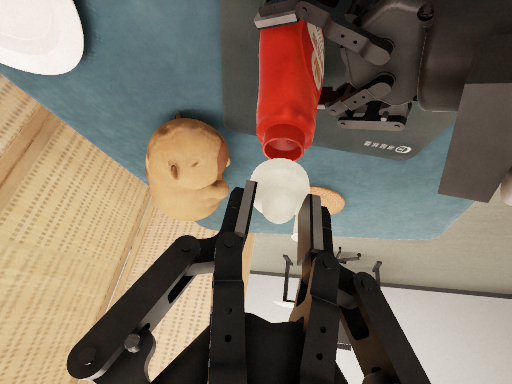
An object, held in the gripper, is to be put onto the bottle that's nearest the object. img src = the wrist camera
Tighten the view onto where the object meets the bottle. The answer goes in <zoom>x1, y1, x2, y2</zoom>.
<zoom>190, 100, 360, 270</zoom>
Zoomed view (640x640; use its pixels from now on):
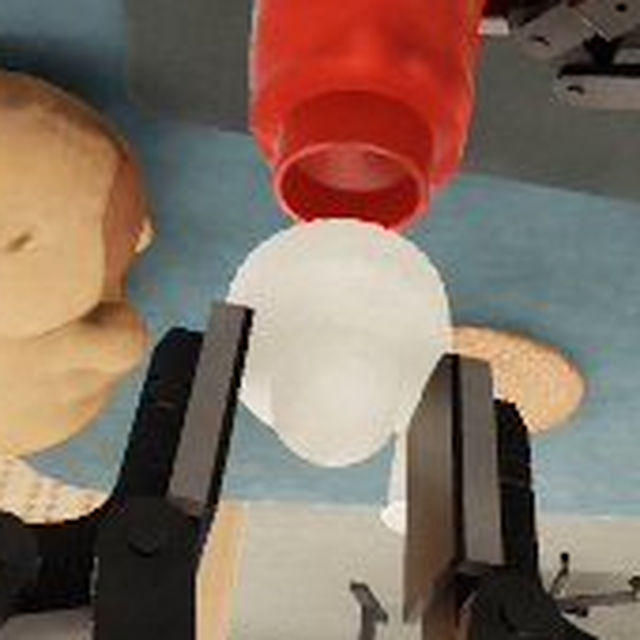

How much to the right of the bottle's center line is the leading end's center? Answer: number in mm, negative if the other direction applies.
0

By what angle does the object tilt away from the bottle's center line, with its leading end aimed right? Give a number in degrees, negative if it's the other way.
-3

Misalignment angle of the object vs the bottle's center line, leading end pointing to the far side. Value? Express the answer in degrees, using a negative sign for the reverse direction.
28

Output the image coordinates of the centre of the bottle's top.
(349, 193)

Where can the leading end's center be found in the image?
(336, 315)

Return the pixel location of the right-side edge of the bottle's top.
(430, 201)

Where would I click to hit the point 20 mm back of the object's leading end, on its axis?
(334, 384)

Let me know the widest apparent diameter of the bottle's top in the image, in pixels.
161 px

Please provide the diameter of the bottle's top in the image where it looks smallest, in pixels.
96 px

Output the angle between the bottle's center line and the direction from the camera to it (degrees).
54°

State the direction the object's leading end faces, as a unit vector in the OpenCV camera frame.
[0.09, -0.57, 0.81]

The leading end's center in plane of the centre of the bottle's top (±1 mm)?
no

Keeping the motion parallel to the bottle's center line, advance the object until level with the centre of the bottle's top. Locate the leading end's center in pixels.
(349, 193)

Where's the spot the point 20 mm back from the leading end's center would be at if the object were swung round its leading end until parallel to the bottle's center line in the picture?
(324, 420)
